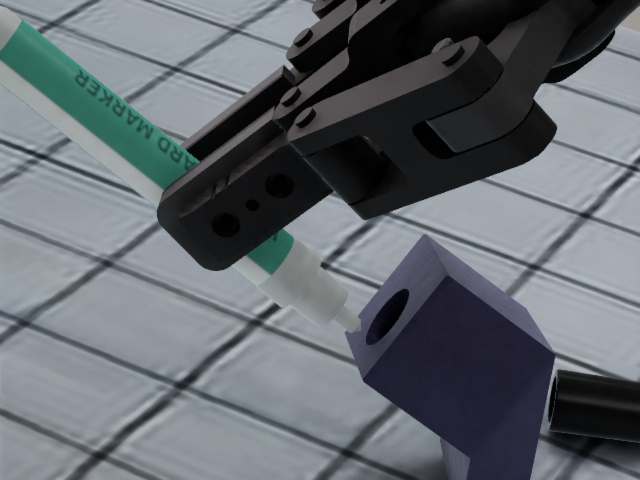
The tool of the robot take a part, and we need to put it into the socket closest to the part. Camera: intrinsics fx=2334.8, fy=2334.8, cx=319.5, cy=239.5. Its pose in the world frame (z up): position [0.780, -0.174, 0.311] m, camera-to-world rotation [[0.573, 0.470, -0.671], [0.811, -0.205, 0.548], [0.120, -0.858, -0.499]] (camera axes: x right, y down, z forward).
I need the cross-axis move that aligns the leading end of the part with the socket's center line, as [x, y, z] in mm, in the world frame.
[2.1, 2.9, 5.9]
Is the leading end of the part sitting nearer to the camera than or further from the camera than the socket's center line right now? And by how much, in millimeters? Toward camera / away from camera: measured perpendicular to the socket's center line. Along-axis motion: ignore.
3 mm further
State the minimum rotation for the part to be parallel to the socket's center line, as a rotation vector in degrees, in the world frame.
[2, -2, 0]
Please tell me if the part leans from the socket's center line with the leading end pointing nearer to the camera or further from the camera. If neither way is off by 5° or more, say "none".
none
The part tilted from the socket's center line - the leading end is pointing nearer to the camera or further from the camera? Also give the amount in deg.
1° further
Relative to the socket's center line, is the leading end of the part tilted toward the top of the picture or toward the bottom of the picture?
Down
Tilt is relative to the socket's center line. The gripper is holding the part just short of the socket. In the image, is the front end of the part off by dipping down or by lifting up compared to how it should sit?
down
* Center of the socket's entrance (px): (387, 316)
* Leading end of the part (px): (361, 330)
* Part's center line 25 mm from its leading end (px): (281, 267)
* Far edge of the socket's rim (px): (379, 311)
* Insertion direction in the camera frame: [0.78, 0.57, 0.25]
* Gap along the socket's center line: 2 mm
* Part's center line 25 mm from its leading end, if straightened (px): (277, 270)
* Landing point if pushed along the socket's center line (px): (368, 336)
